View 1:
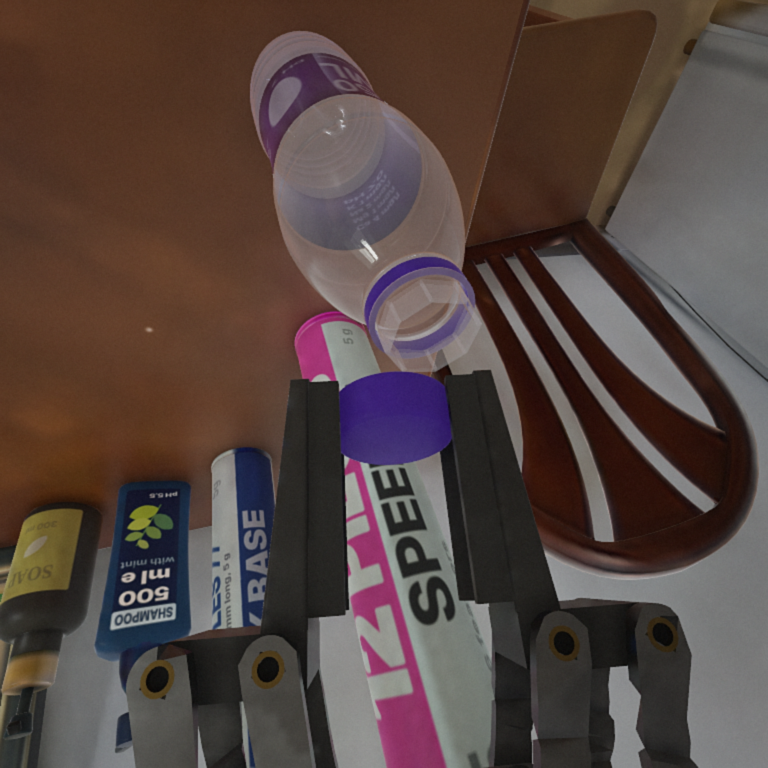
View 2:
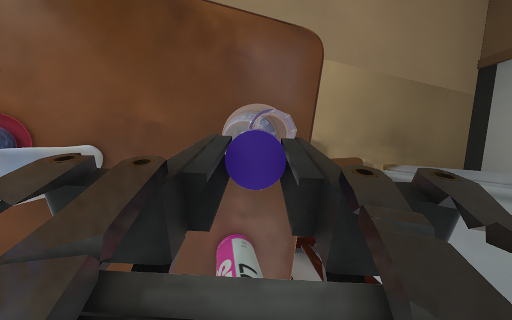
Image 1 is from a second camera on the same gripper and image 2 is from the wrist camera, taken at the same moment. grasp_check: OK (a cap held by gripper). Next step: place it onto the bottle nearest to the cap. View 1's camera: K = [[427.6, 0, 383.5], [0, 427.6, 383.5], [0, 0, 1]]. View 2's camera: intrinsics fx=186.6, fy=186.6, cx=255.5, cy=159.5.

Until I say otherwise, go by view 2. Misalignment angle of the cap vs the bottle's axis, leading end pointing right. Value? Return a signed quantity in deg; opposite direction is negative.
+12
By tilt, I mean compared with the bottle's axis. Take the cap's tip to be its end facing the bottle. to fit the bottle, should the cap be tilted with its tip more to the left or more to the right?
left
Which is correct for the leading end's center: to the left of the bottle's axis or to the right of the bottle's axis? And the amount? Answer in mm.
Left, 14.1 mm
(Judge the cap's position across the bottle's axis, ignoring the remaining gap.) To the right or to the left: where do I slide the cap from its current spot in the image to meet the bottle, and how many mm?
To the right, 14.1 mm
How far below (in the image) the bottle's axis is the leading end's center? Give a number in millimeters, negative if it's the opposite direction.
+15.8
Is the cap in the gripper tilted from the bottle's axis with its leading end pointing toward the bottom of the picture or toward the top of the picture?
Up
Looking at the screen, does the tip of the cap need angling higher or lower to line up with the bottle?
Lower
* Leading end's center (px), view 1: (391, 404)
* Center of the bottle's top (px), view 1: (434, 338)
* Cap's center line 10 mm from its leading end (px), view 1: (394, 436)
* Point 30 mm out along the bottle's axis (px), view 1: (480, 425)
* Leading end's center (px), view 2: (255, 157)
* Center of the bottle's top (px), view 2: (276, 131)
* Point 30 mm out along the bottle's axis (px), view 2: (295, 125)
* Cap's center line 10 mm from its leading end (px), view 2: (255, 160)
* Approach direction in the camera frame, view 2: [-0.19, -0.05, 0.98]
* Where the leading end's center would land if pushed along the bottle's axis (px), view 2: (253, 157)
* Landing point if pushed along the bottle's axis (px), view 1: (385, 388)
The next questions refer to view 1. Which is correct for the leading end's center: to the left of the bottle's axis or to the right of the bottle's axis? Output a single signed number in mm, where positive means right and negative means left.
-18.1
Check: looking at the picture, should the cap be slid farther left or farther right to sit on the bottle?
Farther right
